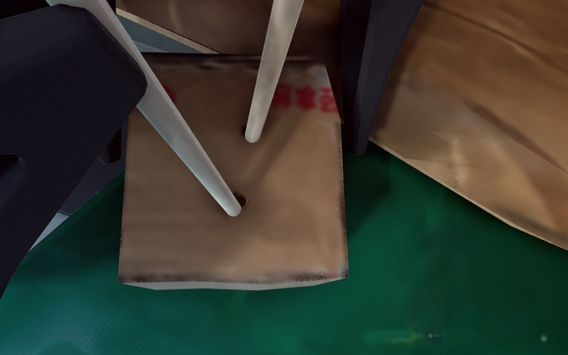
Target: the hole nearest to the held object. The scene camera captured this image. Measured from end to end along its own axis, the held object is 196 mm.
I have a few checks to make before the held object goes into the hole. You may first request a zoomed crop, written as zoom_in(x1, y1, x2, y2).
zoom_in(180, 170, 280, 270)
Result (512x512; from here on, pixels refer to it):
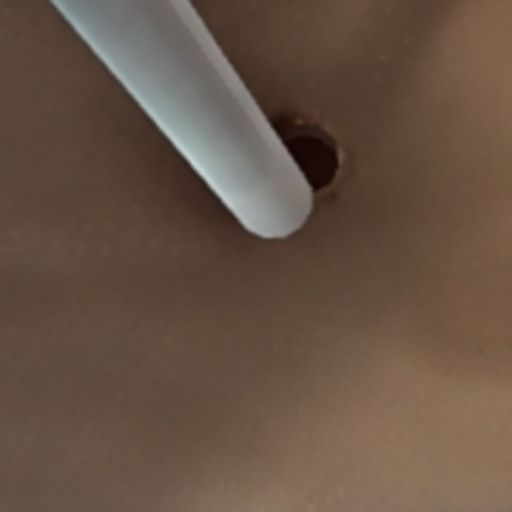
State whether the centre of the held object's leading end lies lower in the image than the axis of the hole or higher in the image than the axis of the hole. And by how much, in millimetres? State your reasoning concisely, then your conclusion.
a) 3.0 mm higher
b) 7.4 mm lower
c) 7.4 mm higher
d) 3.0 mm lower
Leading end at x=275, y=202, hole at x=303, y=158
Gap along the axis ≈ 0.8 mm
Pushed straight in, it lands at x=276, y=204
Its miss has a component of 46.6 px toward the bottom of the picture
Scale that way ≈ 15.73 px/mm
Offset = 46.6 / 15.73 = 3.0 mm
Answer: d
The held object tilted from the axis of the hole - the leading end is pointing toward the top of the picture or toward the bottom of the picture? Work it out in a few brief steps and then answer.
Leading end at x=275, y=202
30 mm back along its center line: x=186, y=83
If it were straight, that would be at x=258, y=104
The difference has a component of 20.7 px toward the top of the picture
At about 19.81 px/mm, that's 20.7 / 19.81 = 1.0 mm
Its top leans asin(1.0 / 30) = 2° that way, so its leading end points toward the bottom of the picture
Answer: Down
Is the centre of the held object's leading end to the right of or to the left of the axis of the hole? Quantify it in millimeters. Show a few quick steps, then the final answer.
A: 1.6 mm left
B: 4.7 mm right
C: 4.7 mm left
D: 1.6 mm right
Leading end at x=275, y=202, hole at x=303, y=158
Gap along the axis ≈ 0.8 mm
Pushed straight in, it lands at x=276, y=204
Its miss has a component of 26.1 px to the left
Scale that way ≈ 16.09 px/mm
Offset = 26.1 / 16.09 = 1.6 mm
Answer: A
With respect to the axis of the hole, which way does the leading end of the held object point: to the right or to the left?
Right
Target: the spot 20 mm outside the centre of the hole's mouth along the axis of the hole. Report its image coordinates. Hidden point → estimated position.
x=297, y=92
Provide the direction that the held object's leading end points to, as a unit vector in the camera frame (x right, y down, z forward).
[0.04, 0.27, 0.96]
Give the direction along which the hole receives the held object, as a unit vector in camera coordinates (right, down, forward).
[-0.08, 0.23, 0.97]
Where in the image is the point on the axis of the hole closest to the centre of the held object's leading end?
x=303, y=156
